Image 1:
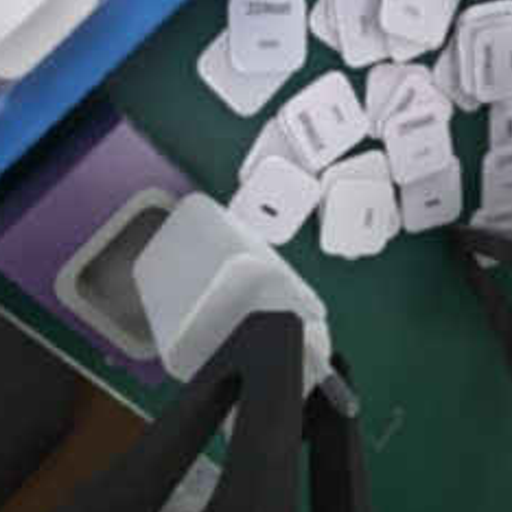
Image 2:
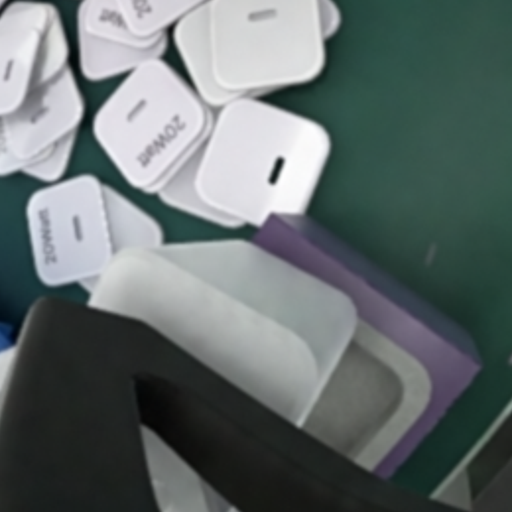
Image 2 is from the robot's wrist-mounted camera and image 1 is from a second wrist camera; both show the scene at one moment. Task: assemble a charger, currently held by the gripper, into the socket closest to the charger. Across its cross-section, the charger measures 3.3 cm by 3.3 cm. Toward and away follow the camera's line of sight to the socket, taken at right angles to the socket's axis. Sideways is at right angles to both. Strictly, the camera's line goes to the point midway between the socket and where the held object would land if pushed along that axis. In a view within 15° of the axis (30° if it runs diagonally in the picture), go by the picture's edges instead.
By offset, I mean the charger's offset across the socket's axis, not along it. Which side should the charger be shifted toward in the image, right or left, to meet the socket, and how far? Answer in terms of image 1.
Left, 15.8 mm
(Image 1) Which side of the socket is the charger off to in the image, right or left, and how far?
Right, 15.8 mm
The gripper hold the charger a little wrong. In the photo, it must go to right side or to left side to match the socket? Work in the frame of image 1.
Left side
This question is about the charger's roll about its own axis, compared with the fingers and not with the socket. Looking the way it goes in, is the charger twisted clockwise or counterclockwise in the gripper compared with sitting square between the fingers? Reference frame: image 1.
It's twisted counterclockwise in the gripper.
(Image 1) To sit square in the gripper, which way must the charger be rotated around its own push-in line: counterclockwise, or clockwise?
It must be rotated clockwise, by 7.3 degrees.
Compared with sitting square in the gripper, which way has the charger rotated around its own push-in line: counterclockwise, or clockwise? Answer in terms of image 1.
It has rotated counterclockwise, by 7.3 degrees.
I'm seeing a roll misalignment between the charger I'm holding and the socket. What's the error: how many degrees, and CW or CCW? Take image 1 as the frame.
8.4° CCW
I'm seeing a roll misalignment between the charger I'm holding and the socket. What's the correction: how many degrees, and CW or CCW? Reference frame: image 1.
8.4° CW
